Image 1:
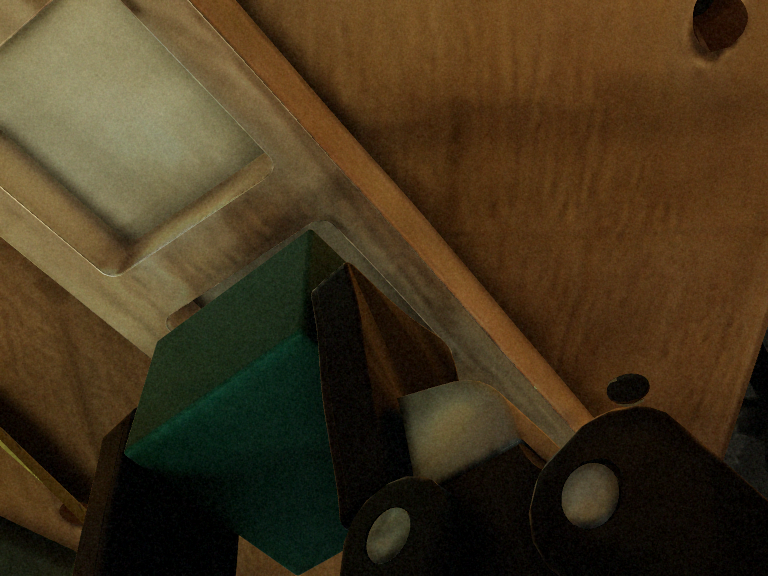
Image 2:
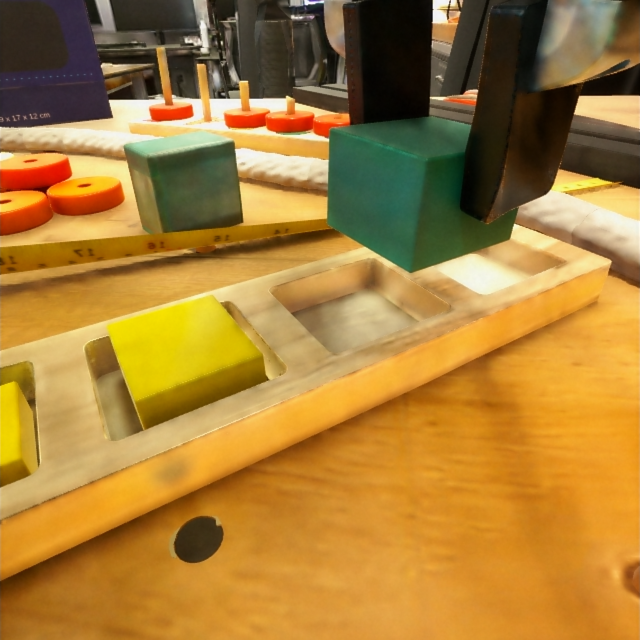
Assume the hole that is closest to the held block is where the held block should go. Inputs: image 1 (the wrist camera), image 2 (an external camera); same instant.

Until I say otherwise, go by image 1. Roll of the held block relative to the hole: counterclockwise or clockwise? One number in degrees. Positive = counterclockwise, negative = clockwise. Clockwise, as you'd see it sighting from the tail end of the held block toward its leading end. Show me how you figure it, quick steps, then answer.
Across its leading end, its midline runs from (229, 285) to (378, 415)
Matched to the hole, that would run from (234, 282) to (373, 418)
So it's rolled about 3° counterclockwise
Final answer: 3
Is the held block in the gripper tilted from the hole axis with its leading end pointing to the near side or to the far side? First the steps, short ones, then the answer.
If it were straight, the held block would be seen about 42° from end-on
It's seen about 39° from end-on
Its tail end leans 42 - 39 = 3° to the near side, so its leading end points to the far side
Final answer: Far side
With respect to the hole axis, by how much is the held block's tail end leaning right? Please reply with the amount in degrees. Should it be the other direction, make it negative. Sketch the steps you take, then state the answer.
Leading end at (308, 354)
20 mm back along its center line: (299, 447)
If it were straight, that would be at (300, 451)
The difference has a component of 0.7 px left
At about 7.33 px/mm, that's 0.7 / 7.33 = 0.1 mm
Its tail end leans asin(0.1 / 20) = 0° that way
Final answer: 0
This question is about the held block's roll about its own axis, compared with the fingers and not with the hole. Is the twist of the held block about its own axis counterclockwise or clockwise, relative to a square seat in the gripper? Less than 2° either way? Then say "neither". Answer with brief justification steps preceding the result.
Across its leading end, its midline runs from (229, 285) to (378, 415)
Square in the fingers, that would run from (231, 284) to (376, 417)
So it's rolled about 1° counterclockwise
Final answer: neither
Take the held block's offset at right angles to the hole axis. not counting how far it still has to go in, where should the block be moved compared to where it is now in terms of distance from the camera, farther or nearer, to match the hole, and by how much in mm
farther, 14.7 mm
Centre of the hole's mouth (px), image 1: (311, 339)
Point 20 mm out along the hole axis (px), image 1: (305, 418)
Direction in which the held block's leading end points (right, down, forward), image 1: [-0.01, -0.57, 0.82]
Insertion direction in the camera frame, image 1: [-0.01, -0.61, 0.80]
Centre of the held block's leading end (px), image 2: (415, 232)
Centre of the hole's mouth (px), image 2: (356, 297)
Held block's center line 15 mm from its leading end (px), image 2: (424, 173)
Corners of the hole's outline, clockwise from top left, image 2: (265, 288), (372, 256), (455, 308), (332, 356)
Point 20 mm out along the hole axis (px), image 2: (358, 232)
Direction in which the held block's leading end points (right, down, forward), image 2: [-0.02, 0.83, 0.56]
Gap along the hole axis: 20.6 mm
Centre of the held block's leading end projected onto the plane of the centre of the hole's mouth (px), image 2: (408, 302)
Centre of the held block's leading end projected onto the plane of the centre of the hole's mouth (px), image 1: (314, 275)
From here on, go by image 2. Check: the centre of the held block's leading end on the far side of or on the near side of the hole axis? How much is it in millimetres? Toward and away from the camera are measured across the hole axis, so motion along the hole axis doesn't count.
0.6 mm to the near side
